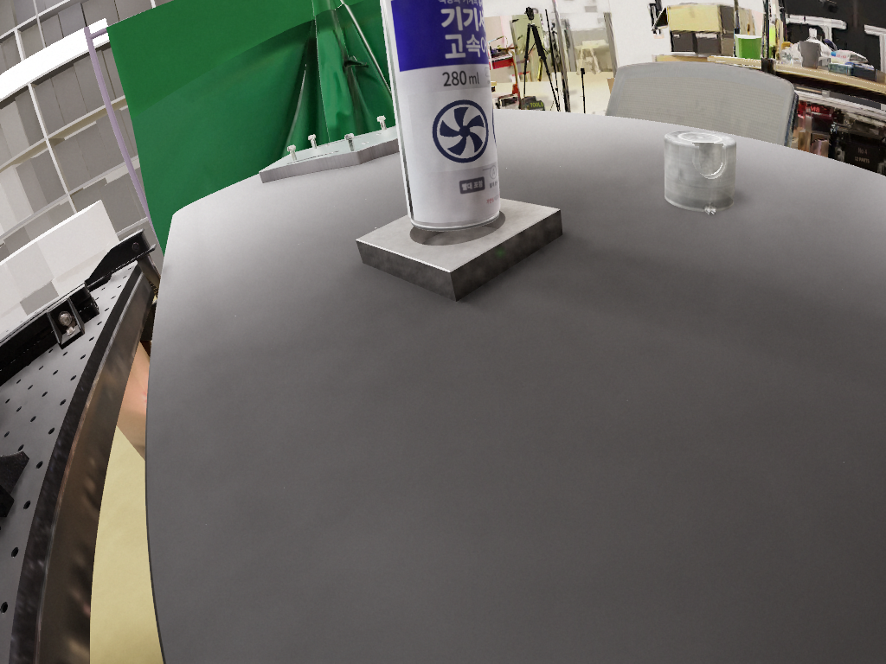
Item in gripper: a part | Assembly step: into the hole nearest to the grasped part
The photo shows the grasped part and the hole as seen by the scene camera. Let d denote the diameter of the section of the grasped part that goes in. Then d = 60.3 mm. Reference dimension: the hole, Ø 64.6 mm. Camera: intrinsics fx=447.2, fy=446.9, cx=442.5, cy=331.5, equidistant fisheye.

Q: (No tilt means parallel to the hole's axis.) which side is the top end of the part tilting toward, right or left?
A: right
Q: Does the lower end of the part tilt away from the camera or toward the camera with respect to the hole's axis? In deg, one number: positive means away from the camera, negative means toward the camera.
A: -4
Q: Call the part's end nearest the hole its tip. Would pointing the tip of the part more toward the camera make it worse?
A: Yes
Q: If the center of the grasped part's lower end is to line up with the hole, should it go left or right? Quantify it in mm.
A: 0.4 mm right
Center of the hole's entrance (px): (457, 224)
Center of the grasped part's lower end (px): (455, 217)
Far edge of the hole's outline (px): (454, 208)
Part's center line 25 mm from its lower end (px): (451, 180)
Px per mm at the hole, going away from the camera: 0.5
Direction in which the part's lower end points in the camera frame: [0.11, 0.85, 0.51]
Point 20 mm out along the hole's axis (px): (451, 196)
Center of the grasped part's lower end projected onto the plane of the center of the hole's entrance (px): (456, 224)
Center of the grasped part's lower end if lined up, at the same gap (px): (455, 217)
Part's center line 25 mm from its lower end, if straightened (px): (447, 181)
